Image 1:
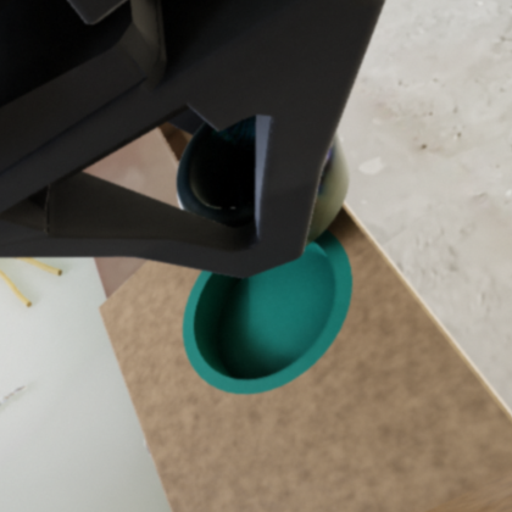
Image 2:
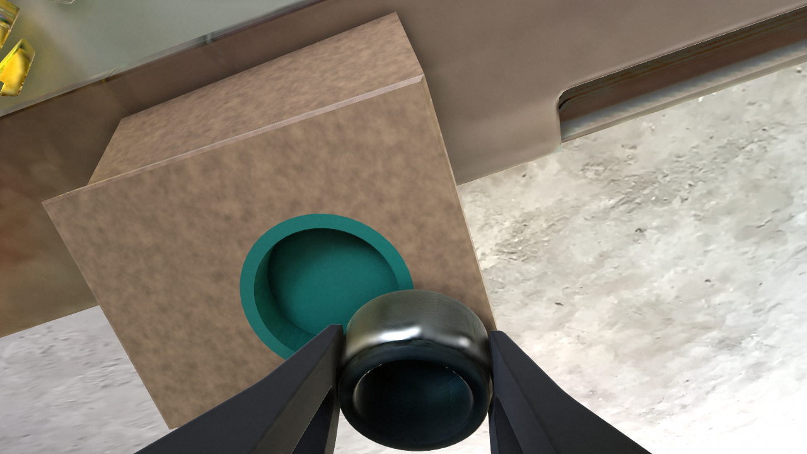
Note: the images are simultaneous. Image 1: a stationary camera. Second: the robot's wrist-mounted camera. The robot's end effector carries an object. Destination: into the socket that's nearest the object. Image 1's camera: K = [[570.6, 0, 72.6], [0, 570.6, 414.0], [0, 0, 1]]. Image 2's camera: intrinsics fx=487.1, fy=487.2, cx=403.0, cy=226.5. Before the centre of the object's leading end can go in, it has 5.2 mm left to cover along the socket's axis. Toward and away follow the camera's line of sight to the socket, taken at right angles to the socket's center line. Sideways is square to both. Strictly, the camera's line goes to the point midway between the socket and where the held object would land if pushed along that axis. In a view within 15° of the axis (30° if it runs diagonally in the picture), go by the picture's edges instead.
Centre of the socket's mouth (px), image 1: (257, 305)
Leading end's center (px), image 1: (270, 199)
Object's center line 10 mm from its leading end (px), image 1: (255, 175)
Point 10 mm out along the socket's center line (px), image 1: (235, 291)
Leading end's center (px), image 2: (416, 345)
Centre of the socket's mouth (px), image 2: (326, 297)
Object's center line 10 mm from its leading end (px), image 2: (414, 376)
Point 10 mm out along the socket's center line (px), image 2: (317, 317)
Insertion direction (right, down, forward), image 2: [0.06, -0.32, 0.94]
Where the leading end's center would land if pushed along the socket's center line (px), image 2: (416, 334)
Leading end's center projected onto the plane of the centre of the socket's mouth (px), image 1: (280, 209)
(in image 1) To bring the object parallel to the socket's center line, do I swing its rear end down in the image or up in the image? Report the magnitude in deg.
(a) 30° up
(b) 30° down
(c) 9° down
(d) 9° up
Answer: c
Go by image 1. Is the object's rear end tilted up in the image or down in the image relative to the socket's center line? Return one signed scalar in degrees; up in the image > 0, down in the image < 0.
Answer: 9
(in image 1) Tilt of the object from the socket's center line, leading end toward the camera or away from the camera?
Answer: Away
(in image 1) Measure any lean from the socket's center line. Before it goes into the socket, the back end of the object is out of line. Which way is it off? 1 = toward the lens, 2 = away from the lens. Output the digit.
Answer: 1
